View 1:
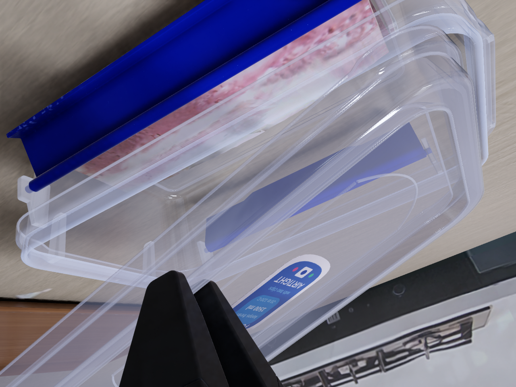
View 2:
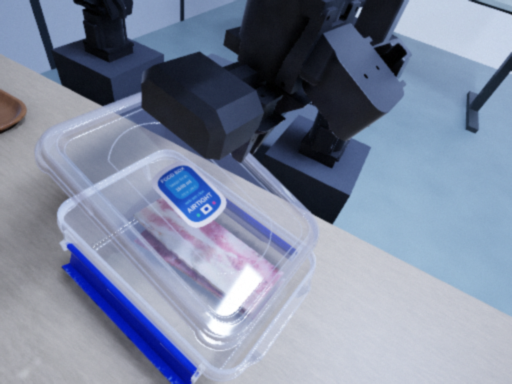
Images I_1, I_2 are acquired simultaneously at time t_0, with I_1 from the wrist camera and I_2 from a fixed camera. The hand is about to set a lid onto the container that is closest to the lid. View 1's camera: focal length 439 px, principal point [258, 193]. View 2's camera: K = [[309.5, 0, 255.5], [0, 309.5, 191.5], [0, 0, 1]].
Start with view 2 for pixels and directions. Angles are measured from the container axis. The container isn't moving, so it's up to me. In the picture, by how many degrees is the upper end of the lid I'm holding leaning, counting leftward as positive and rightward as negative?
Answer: -11°

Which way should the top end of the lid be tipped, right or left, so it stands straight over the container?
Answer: It should be tipped left.

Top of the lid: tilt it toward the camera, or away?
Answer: Away

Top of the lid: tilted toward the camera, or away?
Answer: Toward

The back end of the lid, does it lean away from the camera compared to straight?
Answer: No

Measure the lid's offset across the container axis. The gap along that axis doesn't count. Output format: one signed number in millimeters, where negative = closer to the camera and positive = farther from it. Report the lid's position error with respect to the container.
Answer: 15.3

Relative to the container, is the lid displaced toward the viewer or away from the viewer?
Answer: Away from the viewer
